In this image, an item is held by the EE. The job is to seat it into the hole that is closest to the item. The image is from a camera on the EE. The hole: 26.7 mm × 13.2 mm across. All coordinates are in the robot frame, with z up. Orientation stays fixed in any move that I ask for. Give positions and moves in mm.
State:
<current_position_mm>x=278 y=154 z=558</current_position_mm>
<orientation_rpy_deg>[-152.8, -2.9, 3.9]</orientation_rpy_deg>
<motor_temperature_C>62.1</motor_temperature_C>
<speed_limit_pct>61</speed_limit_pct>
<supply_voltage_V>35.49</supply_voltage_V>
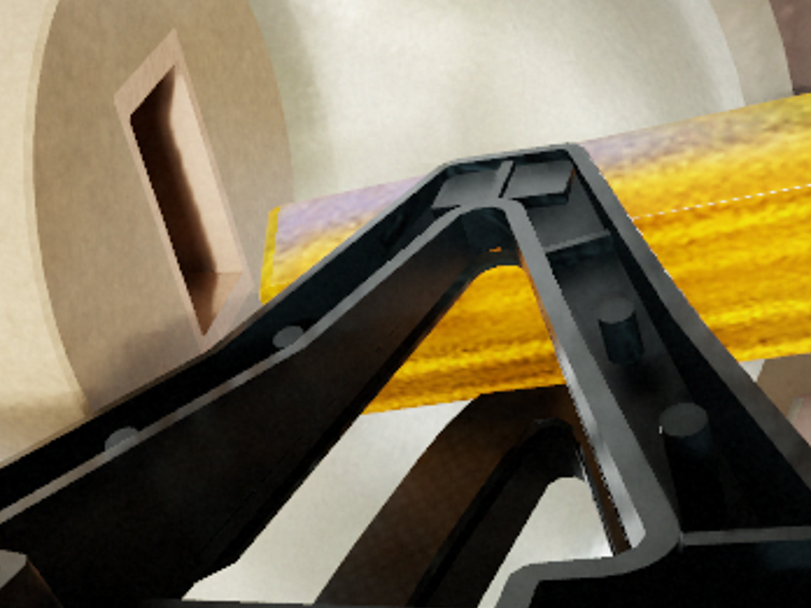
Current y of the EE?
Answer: 154 mm
